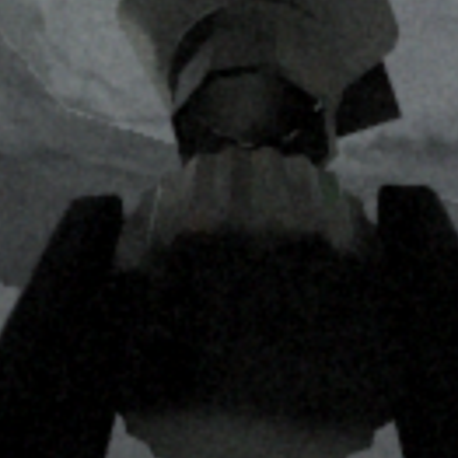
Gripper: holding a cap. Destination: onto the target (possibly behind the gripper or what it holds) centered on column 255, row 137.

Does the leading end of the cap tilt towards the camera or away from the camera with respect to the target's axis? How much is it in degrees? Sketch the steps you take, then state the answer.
If it were straight, the cap would be seen about 42° from end-on
It's seen about 31° from end-on
Its tail end leans 42 - 31 = 11° towards the camera, so its leading end points away from the camera
=> 11 degrees away

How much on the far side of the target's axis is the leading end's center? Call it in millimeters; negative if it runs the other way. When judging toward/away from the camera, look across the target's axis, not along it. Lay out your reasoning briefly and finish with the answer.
Leading end at x=248, y=267, target at x=255, y=137
Gap along the axis ≈ 30.7 mm
Pushed straight on, it lands at x=250, y=136
Its miss has a component of 1.1 px towards the camera
Scale that way ≈ 5.24 px/mm
Offset = 1.1 / 5.24 = 0.2 mm
=> -0.2
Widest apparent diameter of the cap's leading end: 266 px
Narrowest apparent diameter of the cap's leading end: 233 px
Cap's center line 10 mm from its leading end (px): x=248, y=314
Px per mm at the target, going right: 6.2
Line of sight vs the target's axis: 32 degrees
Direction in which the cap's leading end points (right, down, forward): [0.09, -0.32, 0.94]
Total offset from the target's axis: 0.7 mm
